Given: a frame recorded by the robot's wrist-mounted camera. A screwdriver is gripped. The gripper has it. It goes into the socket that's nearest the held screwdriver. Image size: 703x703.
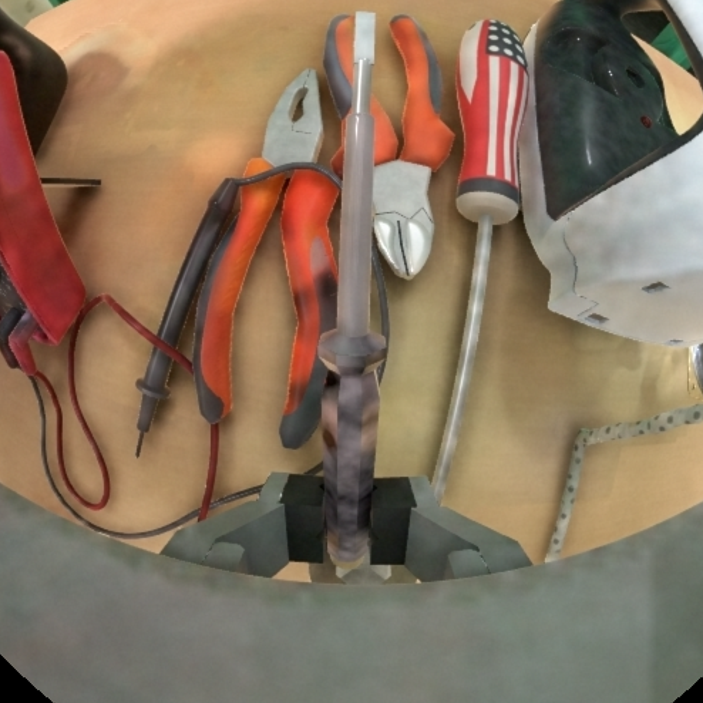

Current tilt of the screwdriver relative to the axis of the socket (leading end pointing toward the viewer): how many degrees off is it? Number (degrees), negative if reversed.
-1
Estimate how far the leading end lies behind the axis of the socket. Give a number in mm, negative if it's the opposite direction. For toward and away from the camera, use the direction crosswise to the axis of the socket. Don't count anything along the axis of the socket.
2.6
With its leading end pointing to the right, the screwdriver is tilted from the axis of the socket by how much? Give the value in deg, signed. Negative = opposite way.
-1
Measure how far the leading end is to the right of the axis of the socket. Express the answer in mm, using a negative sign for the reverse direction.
-5.0
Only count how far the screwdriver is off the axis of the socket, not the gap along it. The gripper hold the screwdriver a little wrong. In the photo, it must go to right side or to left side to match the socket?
Right side
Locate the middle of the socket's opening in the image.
(363,566)
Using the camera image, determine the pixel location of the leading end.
(347,557)
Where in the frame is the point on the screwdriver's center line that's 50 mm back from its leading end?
(349,439)
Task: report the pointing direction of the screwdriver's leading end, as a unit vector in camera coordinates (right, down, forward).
[-0.04, 0.95, 0.32]
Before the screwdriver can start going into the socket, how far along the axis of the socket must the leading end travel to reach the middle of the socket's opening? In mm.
1.4 mm
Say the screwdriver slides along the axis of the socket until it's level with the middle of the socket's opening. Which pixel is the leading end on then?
(347,559)
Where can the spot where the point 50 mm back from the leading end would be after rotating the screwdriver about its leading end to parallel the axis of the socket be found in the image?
(347,435)
